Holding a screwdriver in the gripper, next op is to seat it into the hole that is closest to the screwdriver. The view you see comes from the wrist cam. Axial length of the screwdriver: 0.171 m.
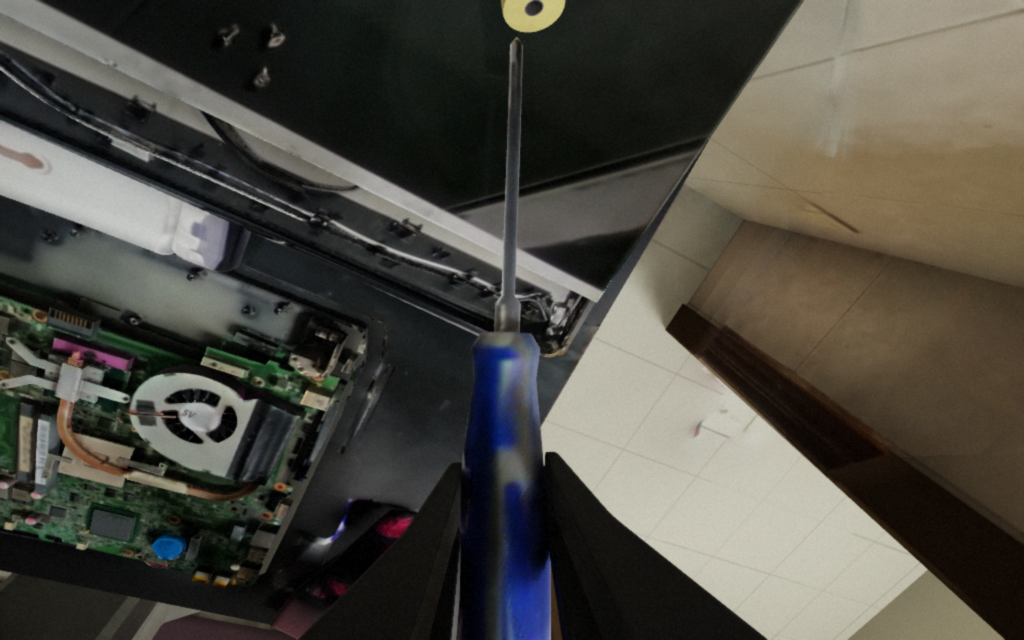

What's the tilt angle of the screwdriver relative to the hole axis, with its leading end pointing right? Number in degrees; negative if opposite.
+9

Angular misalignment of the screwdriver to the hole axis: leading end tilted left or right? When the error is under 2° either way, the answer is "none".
right

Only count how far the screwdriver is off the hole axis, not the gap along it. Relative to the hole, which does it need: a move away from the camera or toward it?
toward

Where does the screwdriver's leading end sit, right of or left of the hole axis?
left

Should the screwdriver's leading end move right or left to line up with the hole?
right

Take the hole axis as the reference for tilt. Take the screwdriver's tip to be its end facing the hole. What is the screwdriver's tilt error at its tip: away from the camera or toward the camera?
The tip is off by 3° away from the camera.

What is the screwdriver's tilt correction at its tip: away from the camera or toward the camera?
The tip needs 3° toward the camera.
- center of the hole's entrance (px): [534, 8]
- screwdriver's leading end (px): [516, 36]
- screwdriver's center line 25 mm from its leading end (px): [514, 119]
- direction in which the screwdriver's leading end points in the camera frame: [0.02, -1.00, 0.09]
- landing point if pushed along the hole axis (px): [514, 20]
